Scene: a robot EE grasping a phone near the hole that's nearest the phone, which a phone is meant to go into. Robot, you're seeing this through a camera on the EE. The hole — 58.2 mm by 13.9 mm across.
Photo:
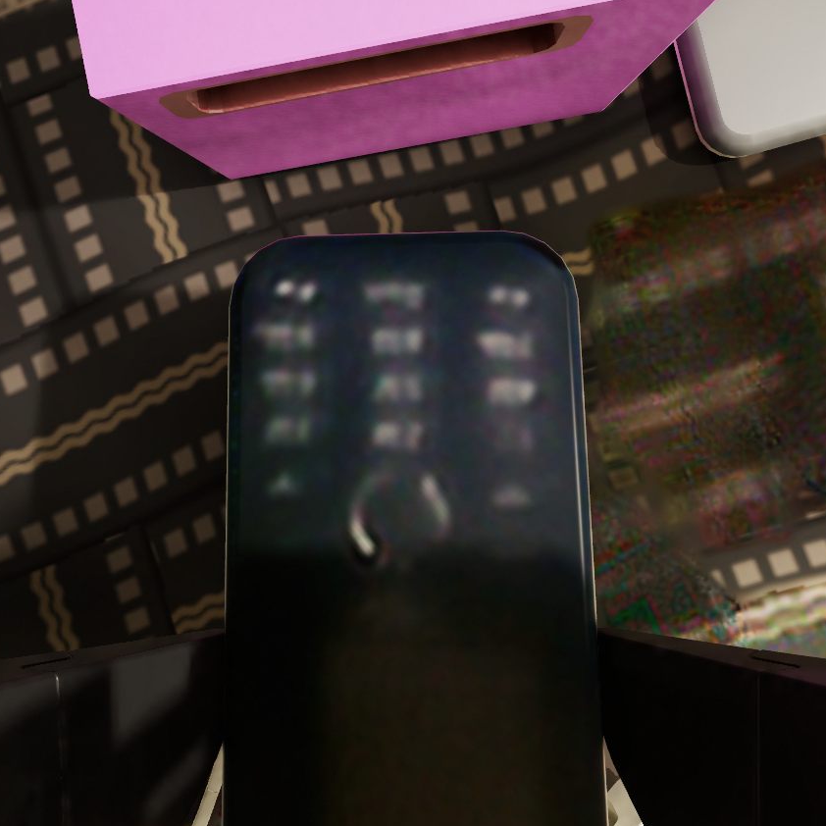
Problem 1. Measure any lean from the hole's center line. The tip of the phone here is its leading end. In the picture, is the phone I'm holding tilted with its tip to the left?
No
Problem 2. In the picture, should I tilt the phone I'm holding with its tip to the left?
Yes
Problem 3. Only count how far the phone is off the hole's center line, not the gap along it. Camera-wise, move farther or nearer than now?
Nearer
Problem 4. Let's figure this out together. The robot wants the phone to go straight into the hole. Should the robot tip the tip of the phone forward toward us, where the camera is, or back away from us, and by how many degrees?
Forward toward us, 13 degrees.
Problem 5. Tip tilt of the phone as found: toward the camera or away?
As found, the tip is tilted 13° away from the camera.
